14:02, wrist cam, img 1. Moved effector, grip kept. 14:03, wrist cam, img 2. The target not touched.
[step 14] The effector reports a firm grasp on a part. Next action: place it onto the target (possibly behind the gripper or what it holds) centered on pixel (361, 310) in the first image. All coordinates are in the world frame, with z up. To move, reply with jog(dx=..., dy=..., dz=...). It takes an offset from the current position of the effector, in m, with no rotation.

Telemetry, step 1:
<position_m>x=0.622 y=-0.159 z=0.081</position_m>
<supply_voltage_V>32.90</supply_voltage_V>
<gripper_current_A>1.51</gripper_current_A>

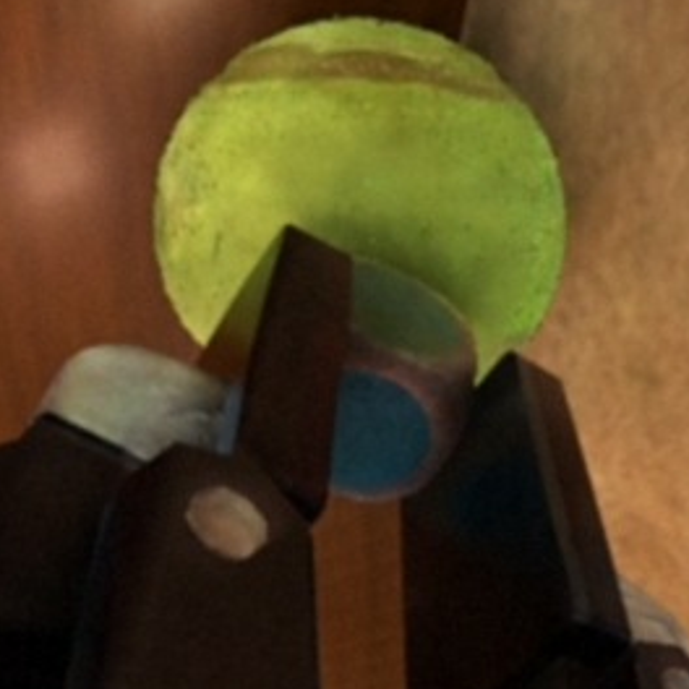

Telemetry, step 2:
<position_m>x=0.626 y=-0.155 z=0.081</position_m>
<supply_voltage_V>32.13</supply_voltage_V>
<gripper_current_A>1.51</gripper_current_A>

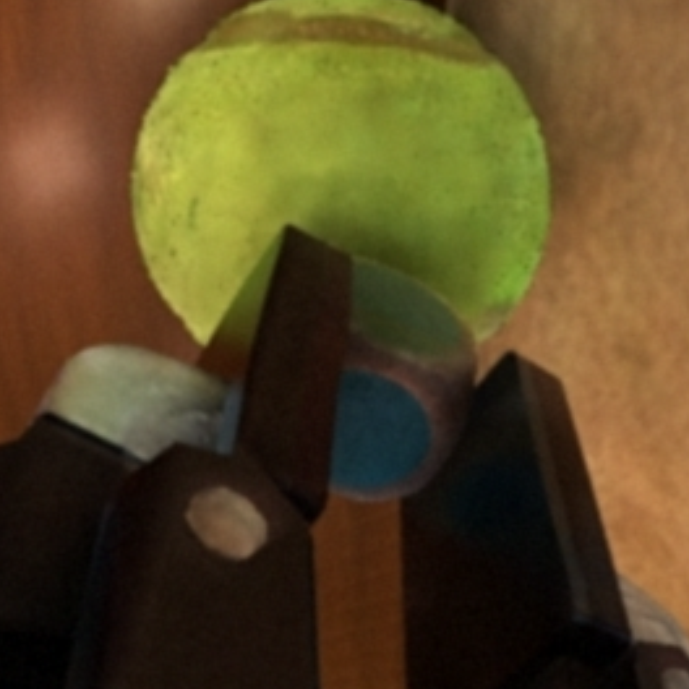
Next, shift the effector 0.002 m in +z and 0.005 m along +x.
jog(dx=0.005, dy=0.000, dz=0.002)

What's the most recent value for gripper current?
1.51 A
